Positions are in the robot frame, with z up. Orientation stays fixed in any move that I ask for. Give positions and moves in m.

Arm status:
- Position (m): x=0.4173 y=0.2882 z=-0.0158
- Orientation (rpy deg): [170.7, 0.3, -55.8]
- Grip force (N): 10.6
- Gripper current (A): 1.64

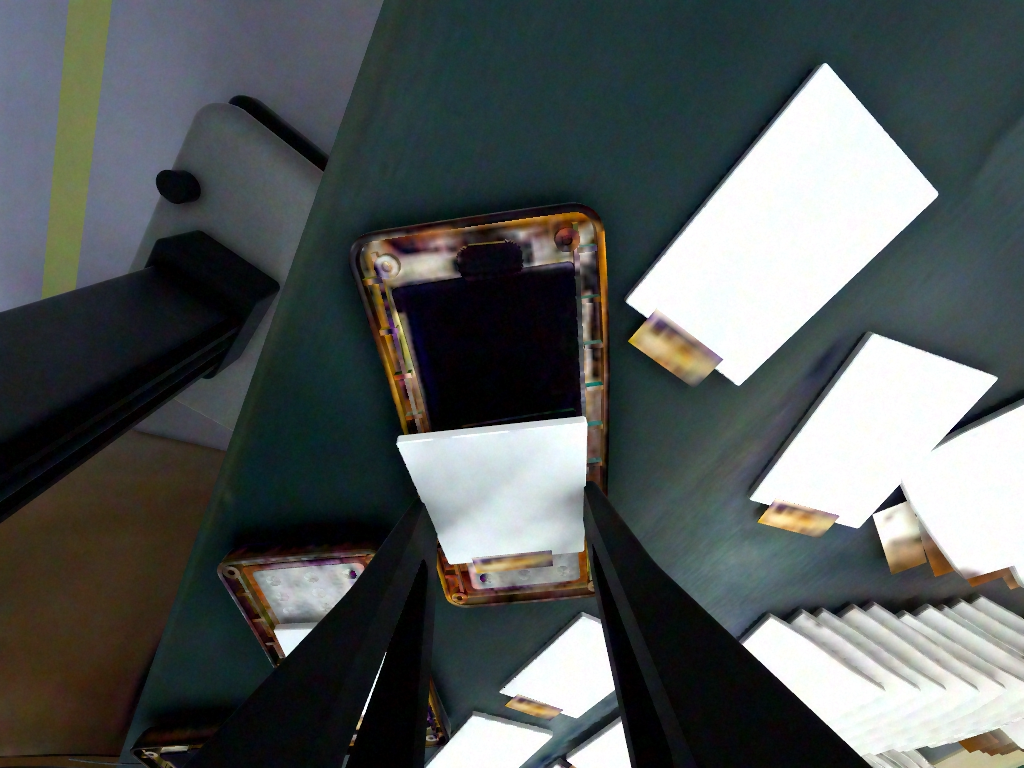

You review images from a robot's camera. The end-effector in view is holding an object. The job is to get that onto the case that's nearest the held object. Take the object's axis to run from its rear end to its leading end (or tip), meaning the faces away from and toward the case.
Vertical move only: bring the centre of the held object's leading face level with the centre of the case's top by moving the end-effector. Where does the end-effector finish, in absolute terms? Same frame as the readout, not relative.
x=0.4173 y=0.2882 z=-0.0245
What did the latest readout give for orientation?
[170.7, 0.3, -55.8]
